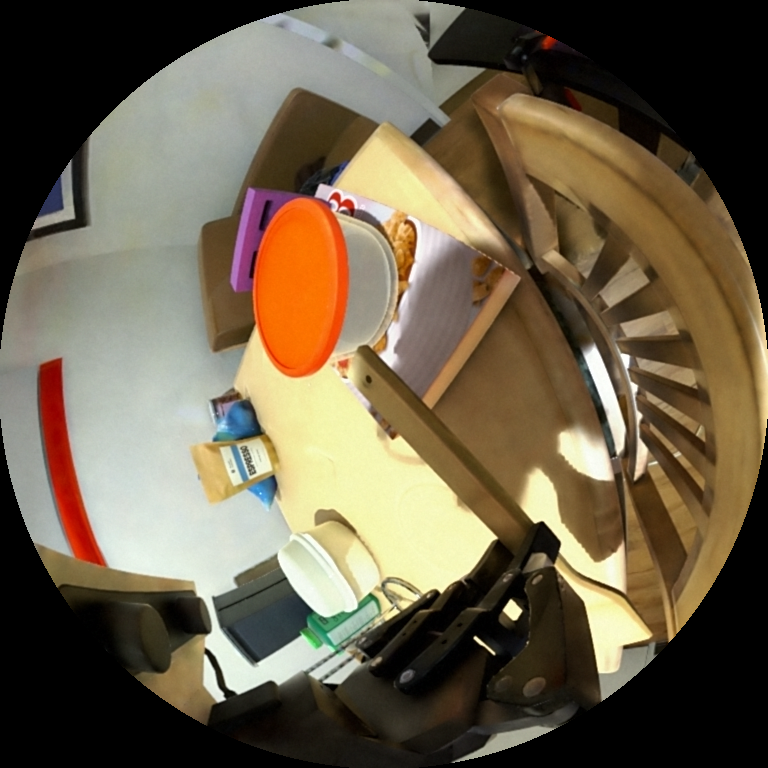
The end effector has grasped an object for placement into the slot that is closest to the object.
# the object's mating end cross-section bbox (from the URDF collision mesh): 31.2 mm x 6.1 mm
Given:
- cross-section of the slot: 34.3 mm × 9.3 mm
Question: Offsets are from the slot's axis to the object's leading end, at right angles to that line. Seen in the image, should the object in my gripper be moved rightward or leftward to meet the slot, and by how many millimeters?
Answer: Leftward, 14.1 mm

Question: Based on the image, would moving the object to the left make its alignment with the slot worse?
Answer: No

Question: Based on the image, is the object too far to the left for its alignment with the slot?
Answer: No

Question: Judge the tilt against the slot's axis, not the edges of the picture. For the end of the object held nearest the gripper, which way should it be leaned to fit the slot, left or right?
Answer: left

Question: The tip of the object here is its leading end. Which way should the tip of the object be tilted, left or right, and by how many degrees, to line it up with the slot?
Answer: Right, 2 degrees

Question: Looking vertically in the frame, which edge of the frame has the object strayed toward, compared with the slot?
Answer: The top edge

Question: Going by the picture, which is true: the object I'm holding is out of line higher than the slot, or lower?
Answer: higher
